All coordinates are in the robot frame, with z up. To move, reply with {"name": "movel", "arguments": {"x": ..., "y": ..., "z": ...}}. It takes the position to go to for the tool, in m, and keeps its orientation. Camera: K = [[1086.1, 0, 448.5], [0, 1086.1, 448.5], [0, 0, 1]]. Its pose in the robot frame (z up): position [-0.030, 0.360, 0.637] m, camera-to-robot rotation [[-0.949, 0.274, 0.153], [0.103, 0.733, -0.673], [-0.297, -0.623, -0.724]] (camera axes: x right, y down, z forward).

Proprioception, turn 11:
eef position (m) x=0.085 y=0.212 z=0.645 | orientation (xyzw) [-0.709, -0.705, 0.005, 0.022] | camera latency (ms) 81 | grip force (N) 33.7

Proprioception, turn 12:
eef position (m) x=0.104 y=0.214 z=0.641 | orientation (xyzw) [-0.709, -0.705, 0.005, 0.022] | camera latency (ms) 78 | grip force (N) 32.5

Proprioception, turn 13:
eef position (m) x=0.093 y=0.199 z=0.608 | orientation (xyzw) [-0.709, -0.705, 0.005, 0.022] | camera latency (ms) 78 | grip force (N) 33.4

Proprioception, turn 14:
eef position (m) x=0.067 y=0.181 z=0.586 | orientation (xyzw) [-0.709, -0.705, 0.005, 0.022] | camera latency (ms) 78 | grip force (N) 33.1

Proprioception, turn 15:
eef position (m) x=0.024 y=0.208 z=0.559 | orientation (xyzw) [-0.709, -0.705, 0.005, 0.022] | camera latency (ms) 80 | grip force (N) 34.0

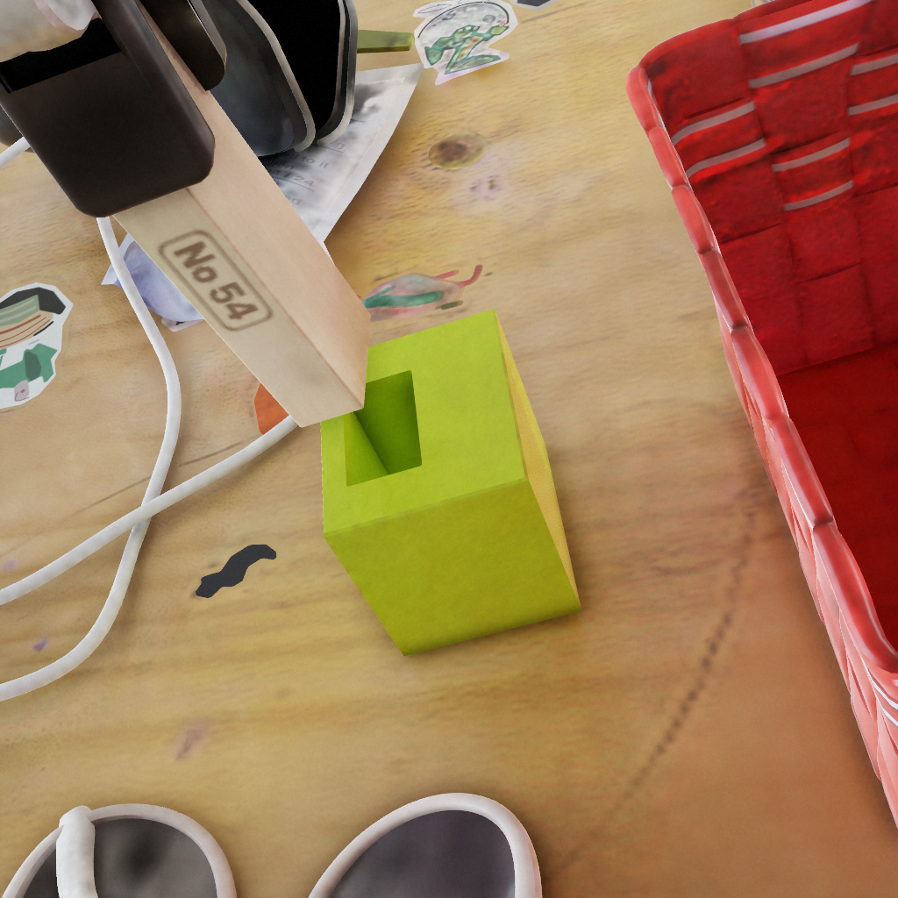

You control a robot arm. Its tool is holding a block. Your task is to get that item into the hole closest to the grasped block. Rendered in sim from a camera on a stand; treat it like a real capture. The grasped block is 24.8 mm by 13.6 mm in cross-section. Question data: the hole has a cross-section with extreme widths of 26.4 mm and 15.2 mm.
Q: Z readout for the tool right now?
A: 0.559 m

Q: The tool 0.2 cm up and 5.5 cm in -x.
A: {"name": "movel", "arguments": {"x": -0.031, "y": 0.208, "z": 0.561}}

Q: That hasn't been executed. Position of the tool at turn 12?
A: x=0.104 y=0.214 z=0.641
